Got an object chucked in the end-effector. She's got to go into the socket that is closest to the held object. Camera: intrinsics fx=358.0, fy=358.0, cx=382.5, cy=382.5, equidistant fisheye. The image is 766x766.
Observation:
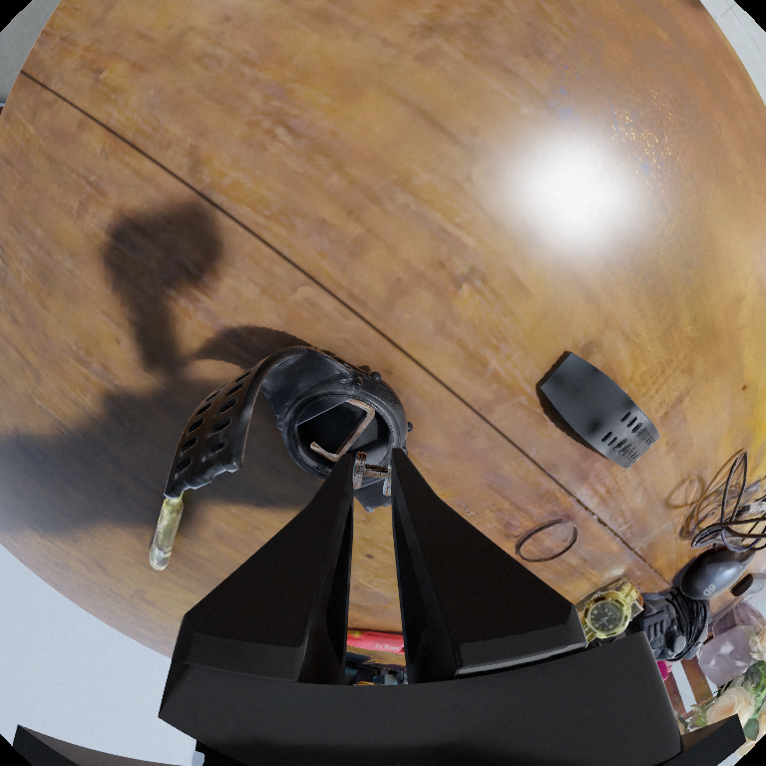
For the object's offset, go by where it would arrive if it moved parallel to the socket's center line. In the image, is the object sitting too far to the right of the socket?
Yes

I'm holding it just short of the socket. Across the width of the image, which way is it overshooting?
To the right.

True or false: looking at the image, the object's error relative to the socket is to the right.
True

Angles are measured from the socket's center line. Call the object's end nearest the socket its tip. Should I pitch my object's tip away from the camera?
No.

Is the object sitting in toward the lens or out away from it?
in

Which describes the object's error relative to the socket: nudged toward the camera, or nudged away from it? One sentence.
It's nudged toward the camera.

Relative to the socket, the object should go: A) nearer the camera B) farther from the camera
B
